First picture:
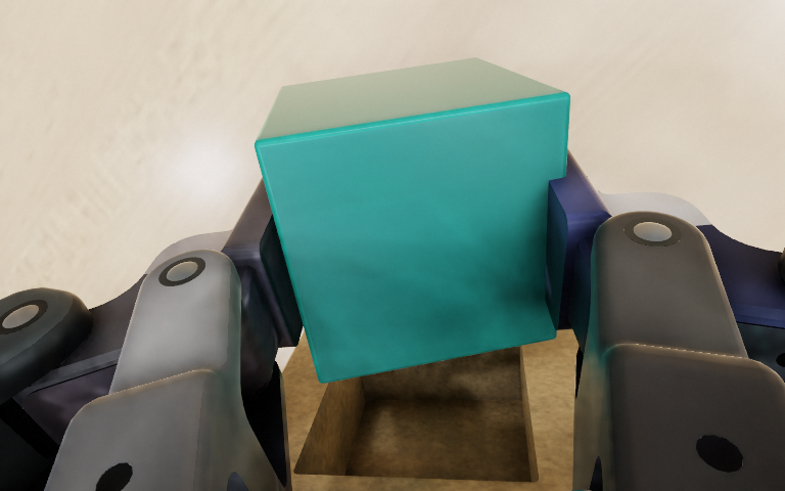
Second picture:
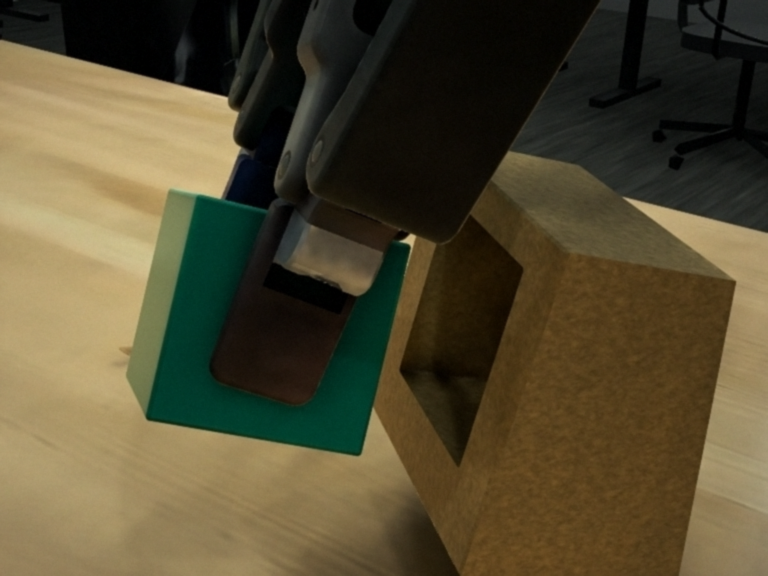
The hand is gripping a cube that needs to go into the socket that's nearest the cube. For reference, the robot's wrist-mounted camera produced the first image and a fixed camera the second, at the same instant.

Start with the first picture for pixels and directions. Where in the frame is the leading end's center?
[418, 294]

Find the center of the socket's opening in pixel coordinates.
[422, 388]

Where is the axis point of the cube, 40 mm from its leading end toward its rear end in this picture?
[398, 114]

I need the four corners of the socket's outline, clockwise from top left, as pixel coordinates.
[350, 329], [518, 324], [539, 484], [292, 473]

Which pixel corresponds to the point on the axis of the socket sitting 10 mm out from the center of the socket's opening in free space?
[416, 353]

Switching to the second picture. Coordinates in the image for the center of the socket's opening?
[454, 325]

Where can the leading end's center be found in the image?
[356, 335]

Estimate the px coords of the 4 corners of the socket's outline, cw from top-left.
[451, 193], [524, 268], [458, 470], [398, 370]

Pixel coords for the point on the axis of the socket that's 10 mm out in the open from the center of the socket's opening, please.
[413, 319]

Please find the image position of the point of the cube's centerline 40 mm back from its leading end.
[179, 298]

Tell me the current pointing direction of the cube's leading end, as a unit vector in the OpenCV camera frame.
[0.92, 0.21, 0.32]

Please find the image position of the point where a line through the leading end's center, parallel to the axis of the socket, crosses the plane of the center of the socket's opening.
[445, 347]

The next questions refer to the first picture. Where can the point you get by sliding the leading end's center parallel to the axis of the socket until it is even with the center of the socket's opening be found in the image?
[429, 369]

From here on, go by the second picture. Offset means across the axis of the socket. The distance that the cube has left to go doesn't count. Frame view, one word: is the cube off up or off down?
down

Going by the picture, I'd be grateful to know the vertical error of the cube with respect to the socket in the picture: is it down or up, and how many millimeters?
Down, 5.3 mm

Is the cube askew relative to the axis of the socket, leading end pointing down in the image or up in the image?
down

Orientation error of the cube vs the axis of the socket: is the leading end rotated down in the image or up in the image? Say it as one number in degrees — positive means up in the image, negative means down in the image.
-4

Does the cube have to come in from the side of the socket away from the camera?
Yes

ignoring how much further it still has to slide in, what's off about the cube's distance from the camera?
it's too far

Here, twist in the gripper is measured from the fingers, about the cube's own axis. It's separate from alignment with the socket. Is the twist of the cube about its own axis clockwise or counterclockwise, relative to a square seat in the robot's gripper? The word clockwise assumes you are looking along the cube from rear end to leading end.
counterclockwise

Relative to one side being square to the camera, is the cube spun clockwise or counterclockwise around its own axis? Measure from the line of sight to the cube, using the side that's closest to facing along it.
clockwise

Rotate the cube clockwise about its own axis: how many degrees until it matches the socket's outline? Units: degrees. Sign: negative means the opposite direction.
16
